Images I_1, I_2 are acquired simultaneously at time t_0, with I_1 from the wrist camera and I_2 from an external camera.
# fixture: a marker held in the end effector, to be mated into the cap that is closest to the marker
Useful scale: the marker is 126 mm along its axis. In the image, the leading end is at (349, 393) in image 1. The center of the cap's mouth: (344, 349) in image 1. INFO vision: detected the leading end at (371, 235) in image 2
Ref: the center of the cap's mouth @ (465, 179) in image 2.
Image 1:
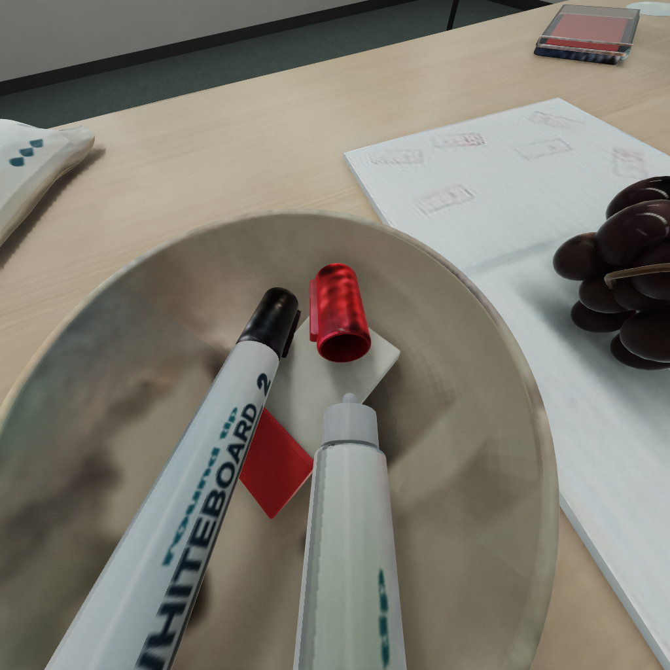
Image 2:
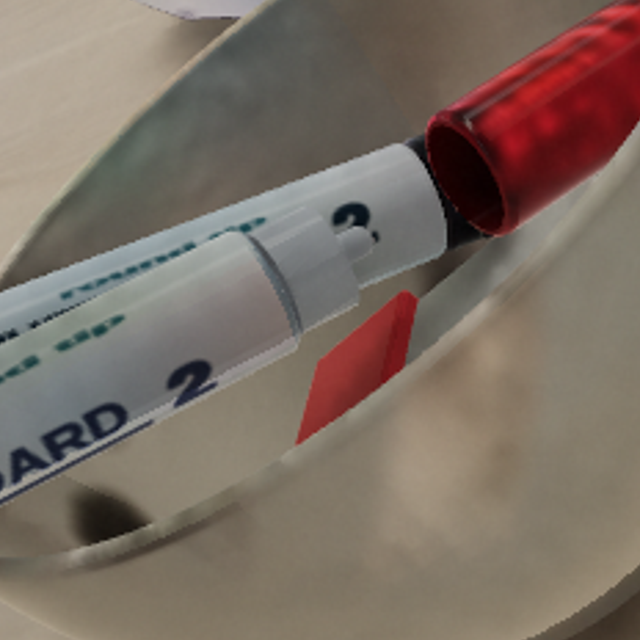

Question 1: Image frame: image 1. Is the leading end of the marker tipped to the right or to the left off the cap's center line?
Right

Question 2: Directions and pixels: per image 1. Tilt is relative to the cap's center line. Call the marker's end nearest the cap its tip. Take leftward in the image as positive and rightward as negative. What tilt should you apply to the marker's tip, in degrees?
7°

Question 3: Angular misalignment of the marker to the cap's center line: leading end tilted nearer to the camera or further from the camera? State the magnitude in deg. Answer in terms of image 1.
4 degrees further

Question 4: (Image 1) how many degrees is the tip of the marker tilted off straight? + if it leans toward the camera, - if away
-4°
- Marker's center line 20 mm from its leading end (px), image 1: (349, 499)
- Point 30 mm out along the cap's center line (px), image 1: (361, 480)
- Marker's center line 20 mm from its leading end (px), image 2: (206, 320)
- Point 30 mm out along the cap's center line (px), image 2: (247, 324)
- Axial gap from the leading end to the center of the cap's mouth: 13 mm
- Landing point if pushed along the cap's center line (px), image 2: (463, 174)
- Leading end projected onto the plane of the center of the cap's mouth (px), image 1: (344, 348)
